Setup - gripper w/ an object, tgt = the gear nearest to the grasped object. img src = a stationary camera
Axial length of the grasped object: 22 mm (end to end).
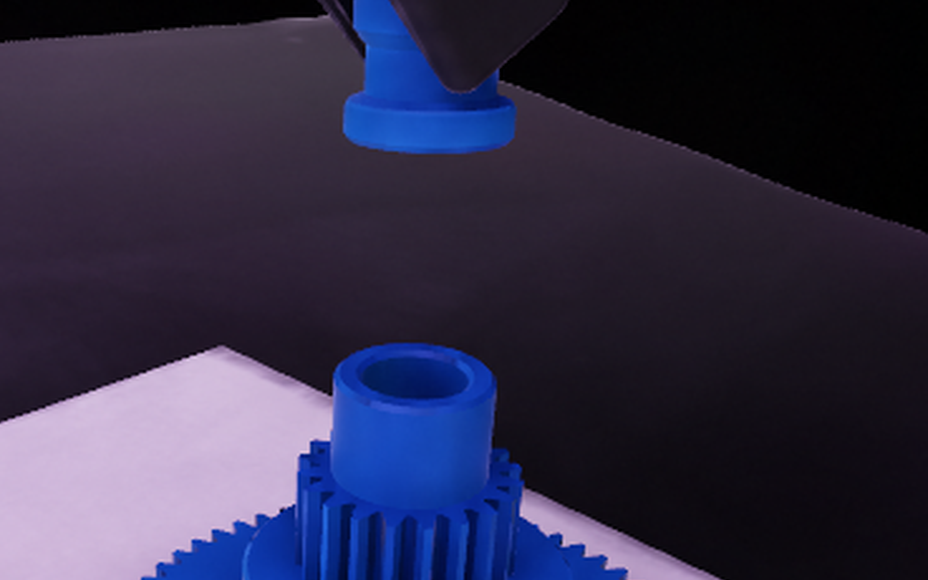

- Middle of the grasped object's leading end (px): (428, 139)
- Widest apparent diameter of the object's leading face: 170 px
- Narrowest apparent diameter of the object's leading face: 28 px
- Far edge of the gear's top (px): (417, 341)
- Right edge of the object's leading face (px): (513, 141)
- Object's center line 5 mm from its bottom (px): (431, 79)
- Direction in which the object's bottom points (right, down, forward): [-0.01, 0.92, 0.38]
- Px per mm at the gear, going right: 10.7
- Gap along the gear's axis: 22.2 mm
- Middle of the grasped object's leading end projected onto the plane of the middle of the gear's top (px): (413, 373)
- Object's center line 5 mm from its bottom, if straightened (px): (431, 80)
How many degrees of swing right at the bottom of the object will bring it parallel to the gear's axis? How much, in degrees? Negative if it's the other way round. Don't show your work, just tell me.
-1
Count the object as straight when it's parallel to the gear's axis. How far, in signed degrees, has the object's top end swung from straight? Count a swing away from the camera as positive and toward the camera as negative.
+5°
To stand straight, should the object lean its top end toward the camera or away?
toward
